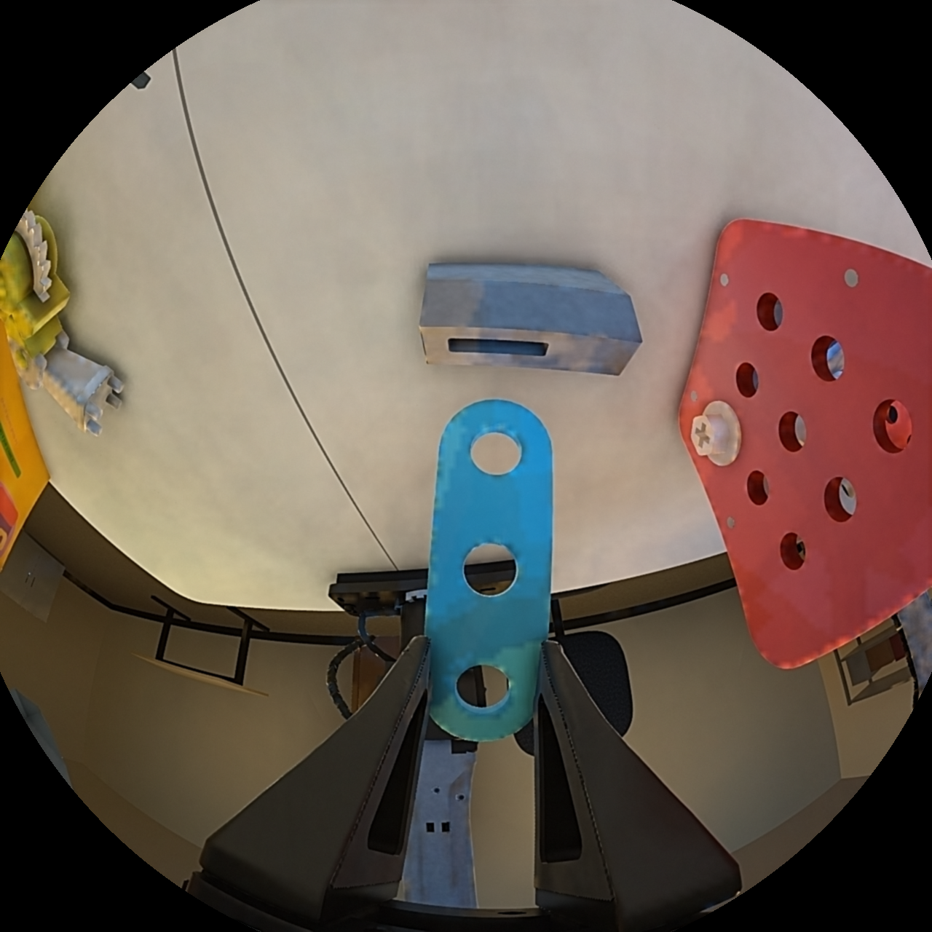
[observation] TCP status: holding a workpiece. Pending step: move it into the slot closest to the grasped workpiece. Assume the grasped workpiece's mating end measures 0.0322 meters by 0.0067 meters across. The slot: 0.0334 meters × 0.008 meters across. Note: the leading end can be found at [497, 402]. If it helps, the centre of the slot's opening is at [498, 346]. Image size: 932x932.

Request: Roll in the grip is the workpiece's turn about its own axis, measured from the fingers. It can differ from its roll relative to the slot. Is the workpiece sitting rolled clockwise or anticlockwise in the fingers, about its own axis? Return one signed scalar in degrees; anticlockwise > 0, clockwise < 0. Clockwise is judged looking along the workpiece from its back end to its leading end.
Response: -1

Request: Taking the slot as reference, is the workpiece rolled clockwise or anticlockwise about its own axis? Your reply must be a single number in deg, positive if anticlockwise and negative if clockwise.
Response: 1

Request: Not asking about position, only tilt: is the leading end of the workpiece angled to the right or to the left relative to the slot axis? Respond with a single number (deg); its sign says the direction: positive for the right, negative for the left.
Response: 1

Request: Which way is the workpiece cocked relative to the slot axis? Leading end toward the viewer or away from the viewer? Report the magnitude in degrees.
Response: away, 1°

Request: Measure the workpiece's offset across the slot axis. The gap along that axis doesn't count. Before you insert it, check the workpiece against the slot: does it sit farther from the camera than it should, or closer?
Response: Farther
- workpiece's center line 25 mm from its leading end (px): [494, 477]
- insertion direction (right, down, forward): [0.05, -0.96, 0.29]
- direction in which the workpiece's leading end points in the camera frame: [0.06, -0.95, 0.30]
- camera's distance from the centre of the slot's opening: 12.0 cm
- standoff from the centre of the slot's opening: 19 mm
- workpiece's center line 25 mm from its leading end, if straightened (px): [496, 477]
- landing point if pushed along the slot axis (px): [497, 355]
